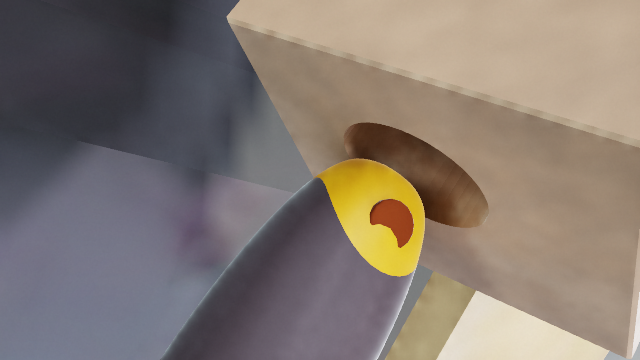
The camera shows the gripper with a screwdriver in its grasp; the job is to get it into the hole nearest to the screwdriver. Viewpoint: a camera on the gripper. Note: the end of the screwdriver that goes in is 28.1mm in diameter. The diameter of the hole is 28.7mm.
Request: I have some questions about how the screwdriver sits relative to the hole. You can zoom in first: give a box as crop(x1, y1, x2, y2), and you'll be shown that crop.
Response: crop(220, 50, 530, 360)
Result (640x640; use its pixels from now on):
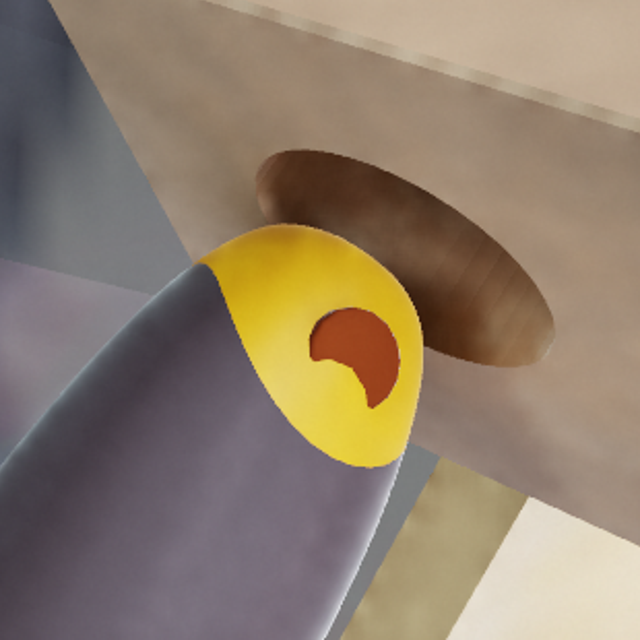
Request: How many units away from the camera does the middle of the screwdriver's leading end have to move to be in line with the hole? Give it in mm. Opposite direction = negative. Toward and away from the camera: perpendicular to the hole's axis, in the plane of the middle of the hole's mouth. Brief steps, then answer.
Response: Leading end at [351, 265], hole at [399, 263]
Gap along the axis ≈ 0.4 mm
Pushed straight in, it lands at [353, 261]
Its miss has a component of 23.6 px away from the camera
Scale that way ≈ 4.54 px/mm
Offset = 23.6 / 4.54 = 5.2 mm
So: -5.2
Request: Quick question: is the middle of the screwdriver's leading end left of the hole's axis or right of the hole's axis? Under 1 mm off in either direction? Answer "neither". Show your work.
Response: Leading end at [351, 265], hole at [399, 263]
Gap along the axis ≈ 0.4 mm
Pushed straight in, it lands at [353, 261]
Its miss has a component of 39.6 px left
Scale that way ≈ 11.67 px/mm
Offset = 39.6 / 11.67 = 3.4 mm
So: Left
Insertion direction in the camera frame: [0.54, -0.77, 0.33]
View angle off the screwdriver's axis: 68°
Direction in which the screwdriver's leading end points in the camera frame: [0.54, -0.78, 0.32]
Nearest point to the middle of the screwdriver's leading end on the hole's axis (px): [397, 266]
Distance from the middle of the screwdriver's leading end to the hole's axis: 6.2 mm
